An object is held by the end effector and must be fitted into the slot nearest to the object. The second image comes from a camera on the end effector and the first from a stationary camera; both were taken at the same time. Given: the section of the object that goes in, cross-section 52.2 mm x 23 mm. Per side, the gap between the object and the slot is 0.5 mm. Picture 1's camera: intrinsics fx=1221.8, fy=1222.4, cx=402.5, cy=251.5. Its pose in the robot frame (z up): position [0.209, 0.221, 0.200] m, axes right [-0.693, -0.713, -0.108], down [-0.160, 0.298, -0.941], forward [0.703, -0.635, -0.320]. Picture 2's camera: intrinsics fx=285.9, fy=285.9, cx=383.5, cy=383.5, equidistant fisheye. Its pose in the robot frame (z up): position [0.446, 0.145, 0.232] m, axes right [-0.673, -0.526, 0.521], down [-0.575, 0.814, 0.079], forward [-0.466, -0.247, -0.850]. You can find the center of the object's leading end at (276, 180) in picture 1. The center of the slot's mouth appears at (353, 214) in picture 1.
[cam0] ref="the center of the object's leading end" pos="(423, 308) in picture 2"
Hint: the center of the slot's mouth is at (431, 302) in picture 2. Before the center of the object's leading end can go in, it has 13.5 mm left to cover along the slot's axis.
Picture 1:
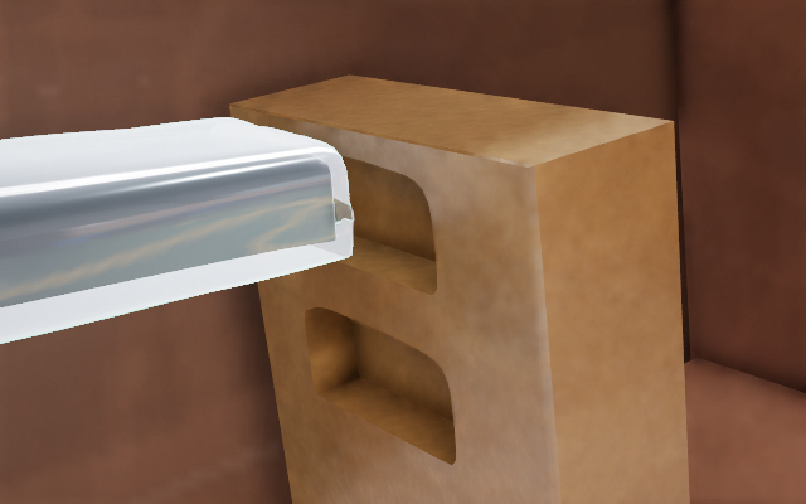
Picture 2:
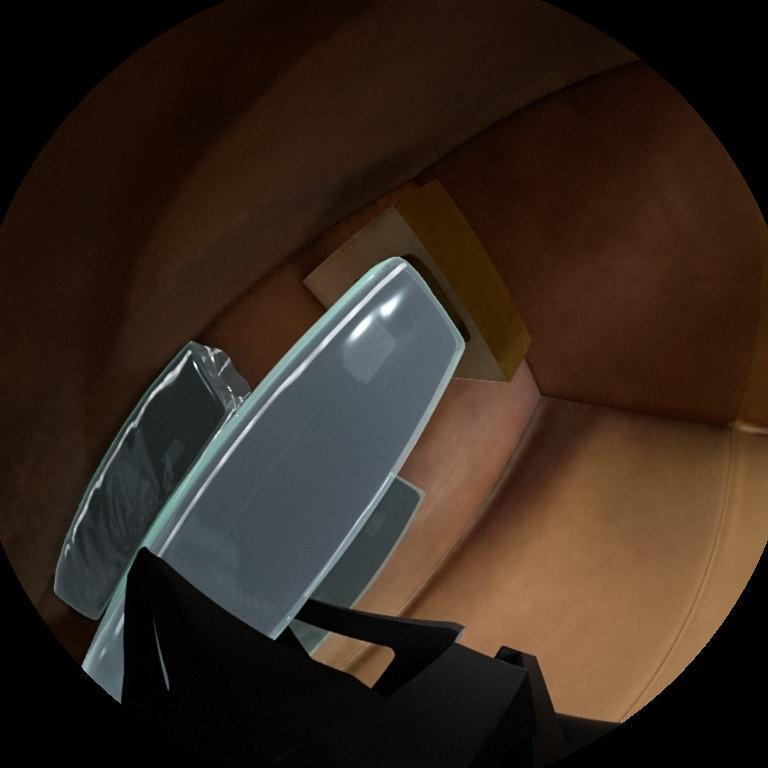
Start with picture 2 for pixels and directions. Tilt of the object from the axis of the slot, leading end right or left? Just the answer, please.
left

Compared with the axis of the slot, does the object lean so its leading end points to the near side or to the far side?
far side

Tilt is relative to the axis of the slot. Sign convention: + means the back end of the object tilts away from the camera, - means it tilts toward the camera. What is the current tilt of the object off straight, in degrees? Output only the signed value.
-3

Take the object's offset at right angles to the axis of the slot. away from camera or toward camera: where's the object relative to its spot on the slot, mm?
toward camera, 11.0 mm

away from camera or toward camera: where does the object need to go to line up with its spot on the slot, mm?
away from camera, 11.0 mm

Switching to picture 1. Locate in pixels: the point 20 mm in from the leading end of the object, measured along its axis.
(186, 199)

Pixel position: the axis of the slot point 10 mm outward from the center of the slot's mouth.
(312, 227)

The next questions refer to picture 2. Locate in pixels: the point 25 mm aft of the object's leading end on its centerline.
(390, 349)

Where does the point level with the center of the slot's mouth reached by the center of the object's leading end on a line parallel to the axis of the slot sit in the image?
(439, 290)

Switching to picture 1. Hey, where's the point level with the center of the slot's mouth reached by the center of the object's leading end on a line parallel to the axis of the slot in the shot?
(333, 164)

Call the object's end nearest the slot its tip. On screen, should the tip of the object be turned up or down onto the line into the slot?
up
